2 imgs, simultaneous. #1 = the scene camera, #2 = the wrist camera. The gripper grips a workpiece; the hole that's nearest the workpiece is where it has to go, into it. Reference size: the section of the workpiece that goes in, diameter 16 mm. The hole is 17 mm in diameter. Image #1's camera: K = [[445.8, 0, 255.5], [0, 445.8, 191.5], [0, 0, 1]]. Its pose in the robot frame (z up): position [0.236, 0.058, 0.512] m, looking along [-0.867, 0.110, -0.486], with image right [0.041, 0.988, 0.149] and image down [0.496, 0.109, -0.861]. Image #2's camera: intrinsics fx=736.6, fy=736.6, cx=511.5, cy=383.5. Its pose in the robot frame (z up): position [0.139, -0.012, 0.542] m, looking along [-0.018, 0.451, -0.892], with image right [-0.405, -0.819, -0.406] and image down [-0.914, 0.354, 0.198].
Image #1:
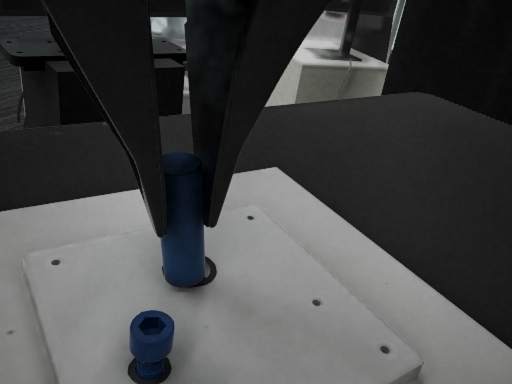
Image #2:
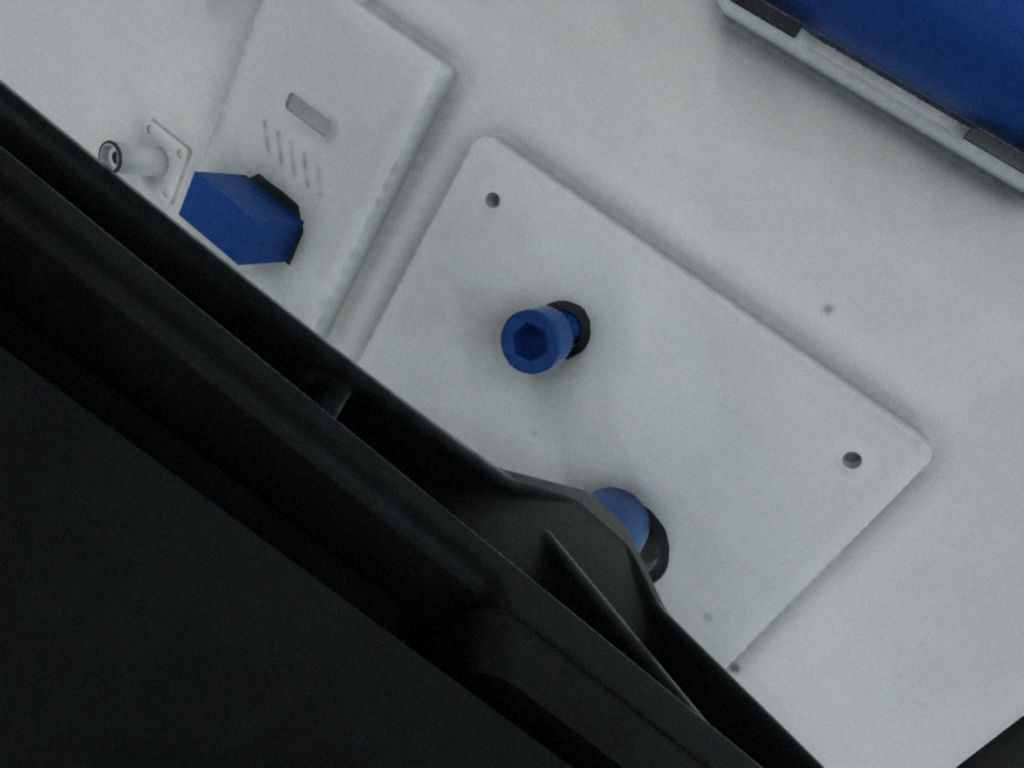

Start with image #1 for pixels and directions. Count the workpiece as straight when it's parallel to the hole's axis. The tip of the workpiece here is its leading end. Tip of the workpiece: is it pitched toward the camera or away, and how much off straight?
Away, 3°
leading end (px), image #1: [185, 273]
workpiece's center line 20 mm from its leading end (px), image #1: [182, 233]
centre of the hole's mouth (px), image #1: [189, 268]
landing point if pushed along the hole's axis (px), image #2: [615, 519]
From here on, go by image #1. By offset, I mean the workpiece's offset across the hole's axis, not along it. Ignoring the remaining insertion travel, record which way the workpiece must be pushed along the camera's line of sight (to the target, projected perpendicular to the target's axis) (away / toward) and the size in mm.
Away, 5.7 mm
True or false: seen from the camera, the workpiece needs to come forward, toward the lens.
False
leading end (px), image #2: [613, 522]
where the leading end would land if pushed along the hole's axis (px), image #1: [184, 277]
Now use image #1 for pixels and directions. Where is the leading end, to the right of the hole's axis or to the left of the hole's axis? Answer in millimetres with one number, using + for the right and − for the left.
-1.5
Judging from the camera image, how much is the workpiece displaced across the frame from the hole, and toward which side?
1.5 mm toward the left
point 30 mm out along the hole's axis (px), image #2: [576, 607]
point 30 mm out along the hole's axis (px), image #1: [195, 206]
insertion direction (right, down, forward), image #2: [0.41, -0.20, 0.89]
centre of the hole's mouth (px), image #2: [620, 544]
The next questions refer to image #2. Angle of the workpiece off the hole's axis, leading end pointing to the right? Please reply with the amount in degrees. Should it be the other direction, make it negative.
-5
